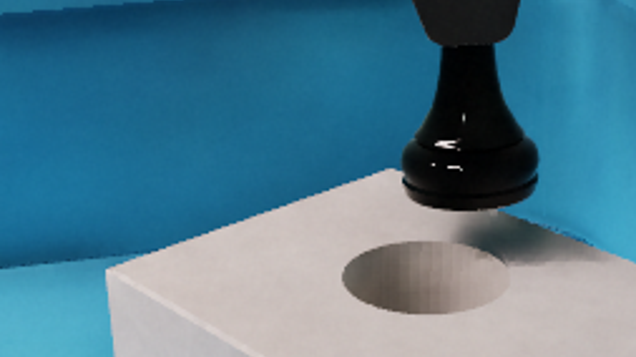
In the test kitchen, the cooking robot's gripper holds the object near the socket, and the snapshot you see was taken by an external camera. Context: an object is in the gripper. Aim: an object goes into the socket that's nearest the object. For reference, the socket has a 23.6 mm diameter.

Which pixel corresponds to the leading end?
(470, 190)

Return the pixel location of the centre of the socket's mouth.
(425, 275)

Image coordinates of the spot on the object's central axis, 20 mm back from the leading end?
(467, 53)

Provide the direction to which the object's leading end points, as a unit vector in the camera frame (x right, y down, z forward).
[0.07, 0.91, 0.41]

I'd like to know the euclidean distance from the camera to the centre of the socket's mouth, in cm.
19.3 cm

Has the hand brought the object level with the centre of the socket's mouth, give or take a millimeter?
no

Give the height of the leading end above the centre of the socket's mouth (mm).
8 mm

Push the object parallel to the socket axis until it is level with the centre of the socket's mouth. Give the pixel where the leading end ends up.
(468, 240)

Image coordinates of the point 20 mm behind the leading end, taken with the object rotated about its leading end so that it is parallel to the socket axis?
(474, 56)

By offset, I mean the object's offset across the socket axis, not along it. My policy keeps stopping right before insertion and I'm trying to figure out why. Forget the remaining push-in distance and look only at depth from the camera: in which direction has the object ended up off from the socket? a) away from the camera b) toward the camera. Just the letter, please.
a

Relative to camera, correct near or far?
Near

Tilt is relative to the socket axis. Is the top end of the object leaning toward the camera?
No

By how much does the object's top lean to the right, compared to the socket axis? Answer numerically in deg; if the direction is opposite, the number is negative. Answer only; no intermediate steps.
-2.6

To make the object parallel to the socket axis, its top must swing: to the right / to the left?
right
